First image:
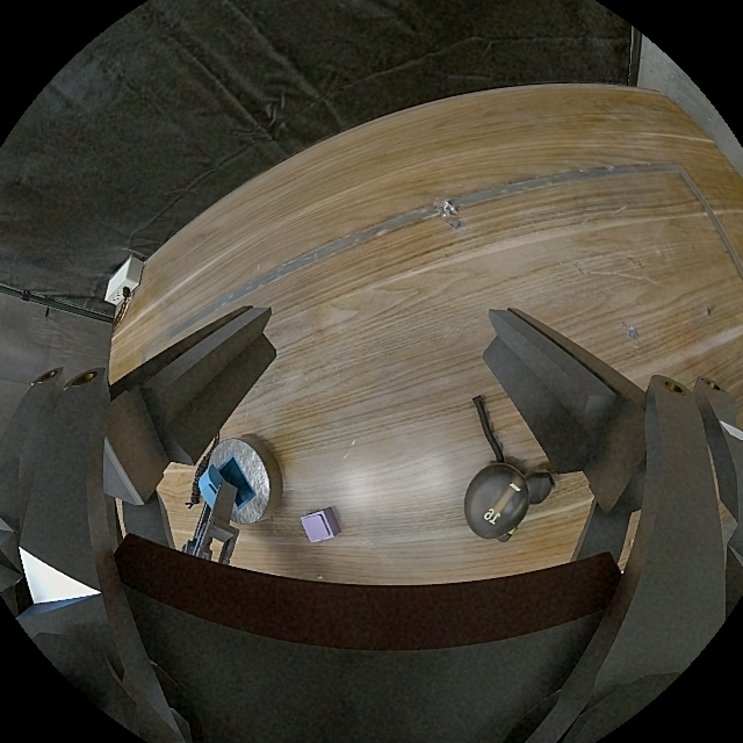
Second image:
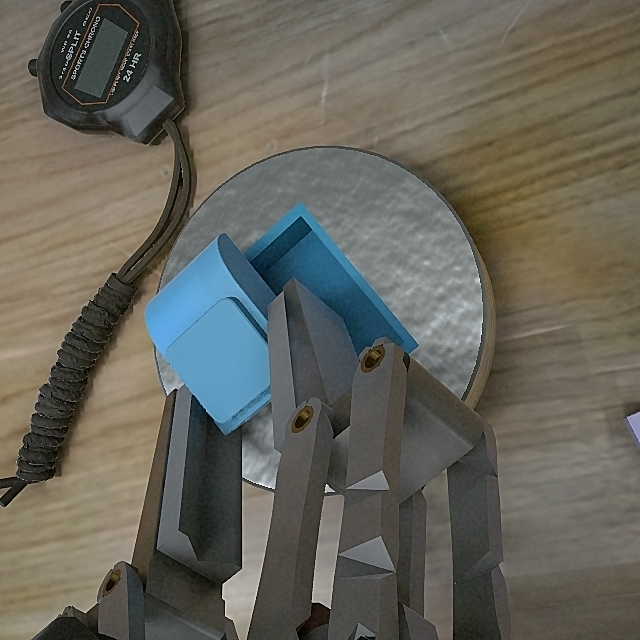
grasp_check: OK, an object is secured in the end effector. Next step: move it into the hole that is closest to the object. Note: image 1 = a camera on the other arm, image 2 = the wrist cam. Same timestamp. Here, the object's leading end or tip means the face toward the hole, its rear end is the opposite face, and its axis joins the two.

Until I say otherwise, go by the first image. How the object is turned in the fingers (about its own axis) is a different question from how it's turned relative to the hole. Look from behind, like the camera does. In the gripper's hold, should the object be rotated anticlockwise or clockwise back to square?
It should be rotated anticlockwise by 2 degrees.

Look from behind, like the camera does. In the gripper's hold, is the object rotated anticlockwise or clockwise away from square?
It's rotated clockwise by 2 degrees.

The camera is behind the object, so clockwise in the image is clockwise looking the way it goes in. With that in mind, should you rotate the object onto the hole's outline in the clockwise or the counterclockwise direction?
Rotate it in the counterclockwise direction.

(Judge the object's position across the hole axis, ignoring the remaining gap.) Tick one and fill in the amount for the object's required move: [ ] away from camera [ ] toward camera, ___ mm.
Toward camera, 18 mm

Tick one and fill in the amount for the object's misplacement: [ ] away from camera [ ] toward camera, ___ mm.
Away from camera, 18 mm

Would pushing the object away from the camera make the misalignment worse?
Yes

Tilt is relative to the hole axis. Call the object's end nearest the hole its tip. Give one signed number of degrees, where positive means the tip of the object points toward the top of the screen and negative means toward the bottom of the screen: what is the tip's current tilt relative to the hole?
16

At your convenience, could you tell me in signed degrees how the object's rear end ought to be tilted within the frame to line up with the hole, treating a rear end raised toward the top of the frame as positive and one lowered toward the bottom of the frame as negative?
+16°
